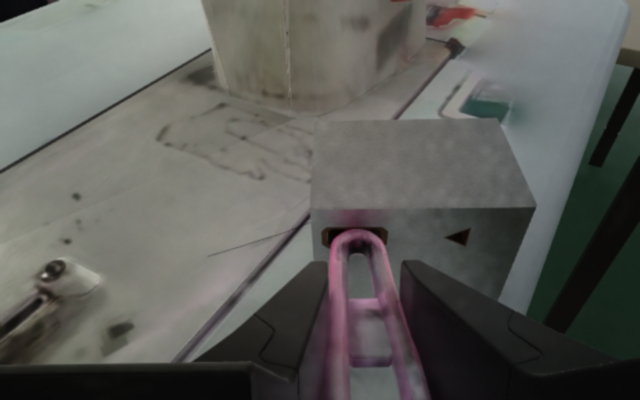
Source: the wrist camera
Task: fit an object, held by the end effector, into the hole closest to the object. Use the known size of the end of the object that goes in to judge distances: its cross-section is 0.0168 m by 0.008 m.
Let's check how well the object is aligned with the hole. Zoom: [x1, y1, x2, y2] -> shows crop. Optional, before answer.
[240, 150, 490, 400]
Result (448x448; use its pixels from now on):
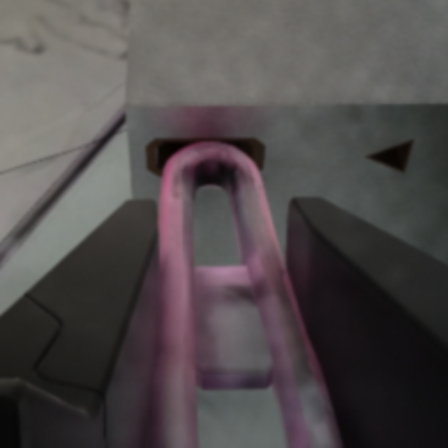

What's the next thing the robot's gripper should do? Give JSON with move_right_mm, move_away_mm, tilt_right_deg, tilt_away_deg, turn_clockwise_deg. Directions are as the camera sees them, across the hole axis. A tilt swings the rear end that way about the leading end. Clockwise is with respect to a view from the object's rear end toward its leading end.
{"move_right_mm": -0.4, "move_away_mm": 1.8, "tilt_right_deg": -2, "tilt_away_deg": 20, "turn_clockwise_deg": 0}

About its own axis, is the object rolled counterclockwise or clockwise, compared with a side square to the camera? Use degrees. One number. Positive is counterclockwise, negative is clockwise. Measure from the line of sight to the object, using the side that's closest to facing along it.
-6

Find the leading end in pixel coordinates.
[207, 156]

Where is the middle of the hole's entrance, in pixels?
[205, 158]

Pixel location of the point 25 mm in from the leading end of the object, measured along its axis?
[217, 237]

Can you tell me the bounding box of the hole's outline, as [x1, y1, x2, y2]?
[155, 141, 254, 173]

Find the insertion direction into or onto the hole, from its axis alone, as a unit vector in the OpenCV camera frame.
[0.02, -0.69, 0.72]

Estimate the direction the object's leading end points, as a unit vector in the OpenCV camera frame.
[0.01, -0.41, 0.91]

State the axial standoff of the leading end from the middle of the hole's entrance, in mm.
1.3

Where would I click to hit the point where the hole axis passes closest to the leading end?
[205, 163]

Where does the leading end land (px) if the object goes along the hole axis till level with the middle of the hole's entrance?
[207, 151]
